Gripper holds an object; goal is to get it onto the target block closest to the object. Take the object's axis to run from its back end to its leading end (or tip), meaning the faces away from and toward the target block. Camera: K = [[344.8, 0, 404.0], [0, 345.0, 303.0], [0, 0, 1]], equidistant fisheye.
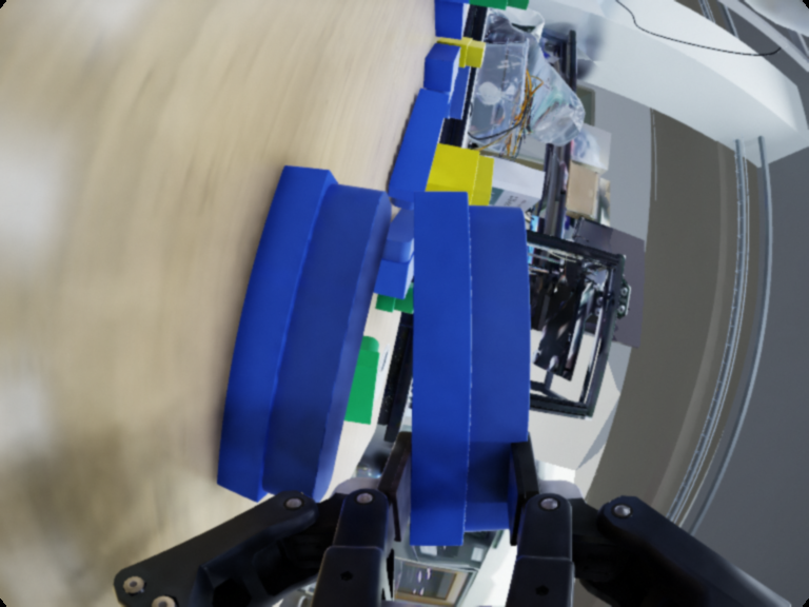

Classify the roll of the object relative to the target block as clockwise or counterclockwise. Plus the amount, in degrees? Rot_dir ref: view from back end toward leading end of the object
2° clockwise
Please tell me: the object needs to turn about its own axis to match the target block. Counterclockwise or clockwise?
counterclockwise
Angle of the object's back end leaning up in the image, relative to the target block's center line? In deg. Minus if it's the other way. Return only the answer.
13
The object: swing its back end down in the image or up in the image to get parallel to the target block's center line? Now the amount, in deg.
13° down
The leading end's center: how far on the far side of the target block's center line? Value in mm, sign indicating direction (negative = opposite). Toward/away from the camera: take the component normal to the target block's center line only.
3.1
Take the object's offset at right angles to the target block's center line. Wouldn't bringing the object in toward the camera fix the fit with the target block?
Yes
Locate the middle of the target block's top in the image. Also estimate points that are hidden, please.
(350, 356)
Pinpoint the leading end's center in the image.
(414, 372)
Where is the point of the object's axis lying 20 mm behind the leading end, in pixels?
(468, 372)
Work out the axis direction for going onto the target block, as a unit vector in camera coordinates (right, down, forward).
[-0.97, -0.22, 0.10]
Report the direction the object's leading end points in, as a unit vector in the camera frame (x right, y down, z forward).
[-1.00, 0.00, 0.07]
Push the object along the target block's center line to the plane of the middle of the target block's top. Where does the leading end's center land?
(352, 357)
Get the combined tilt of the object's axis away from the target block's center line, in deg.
13
